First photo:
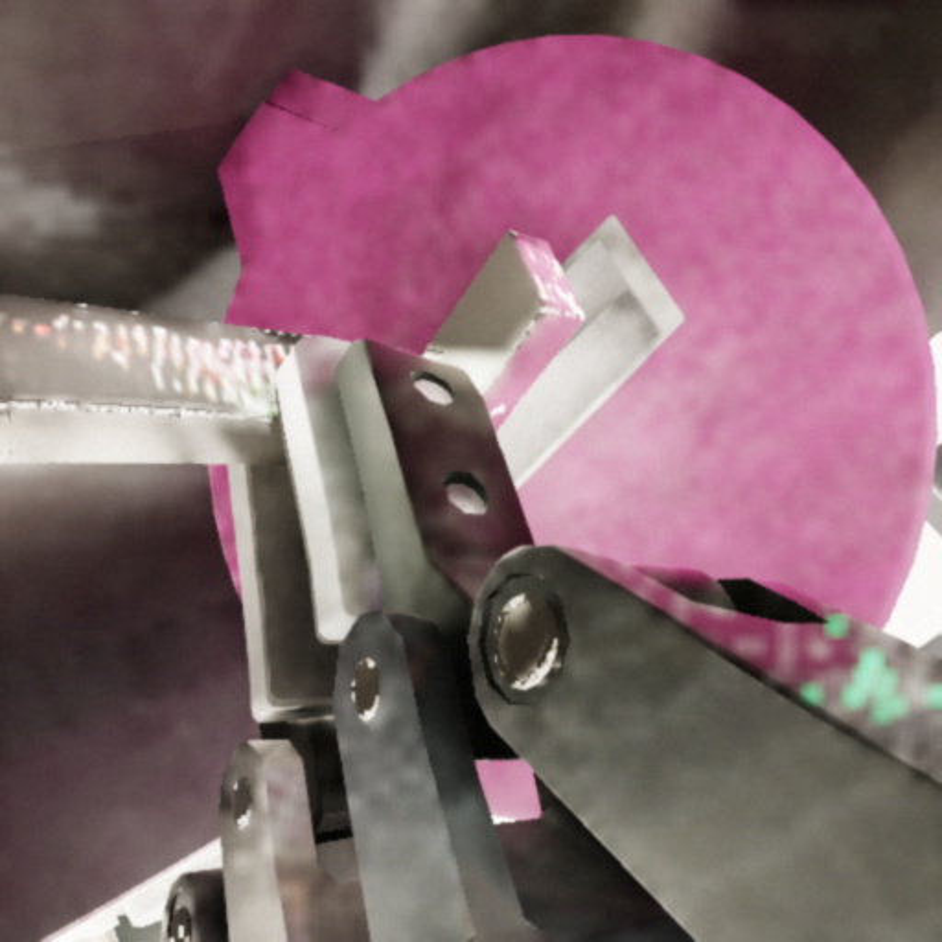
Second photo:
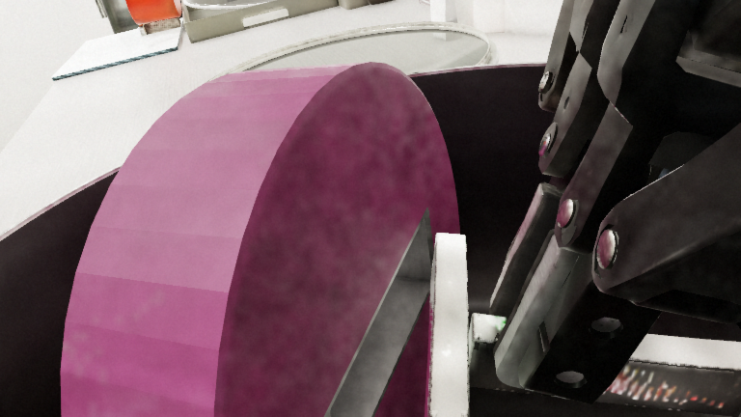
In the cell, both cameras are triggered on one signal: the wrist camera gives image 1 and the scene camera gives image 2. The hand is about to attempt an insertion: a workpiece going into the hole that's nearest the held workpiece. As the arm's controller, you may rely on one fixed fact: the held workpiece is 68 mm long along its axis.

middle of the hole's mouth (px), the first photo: (489, 432)
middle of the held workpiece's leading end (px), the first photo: (460, 430)
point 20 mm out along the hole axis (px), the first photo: (426, 426)
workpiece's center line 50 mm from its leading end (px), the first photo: (105, 413)
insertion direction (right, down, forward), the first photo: [0.45, 0.00, 0.89]
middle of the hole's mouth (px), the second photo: (390, 328)
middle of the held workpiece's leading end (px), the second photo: (428, 333)
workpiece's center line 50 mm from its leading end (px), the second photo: (652, 356)
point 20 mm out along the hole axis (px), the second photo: (473, 340)
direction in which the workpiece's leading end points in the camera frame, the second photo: [-0.99, -0.09, 0.08]
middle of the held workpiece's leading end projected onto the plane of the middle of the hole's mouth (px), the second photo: (390, 327)
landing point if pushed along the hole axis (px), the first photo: (488, 433)

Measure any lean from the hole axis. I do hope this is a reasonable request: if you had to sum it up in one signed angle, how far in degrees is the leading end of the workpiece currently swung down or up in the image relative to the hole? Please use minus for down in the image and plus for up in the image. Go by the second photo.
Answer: -2.3°

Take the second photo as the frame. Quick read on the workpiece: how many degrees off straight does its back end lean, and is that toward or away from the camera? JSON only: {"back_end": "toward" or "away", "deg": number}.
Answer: {"back_end": "away", "deg": 20.5}

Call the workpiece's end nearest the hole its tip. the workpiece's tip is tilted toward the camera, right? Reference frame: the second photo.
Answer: yes

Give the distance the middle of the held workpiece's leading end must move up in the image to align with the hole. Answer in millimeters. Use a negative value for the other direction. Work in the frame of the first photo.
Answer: 0
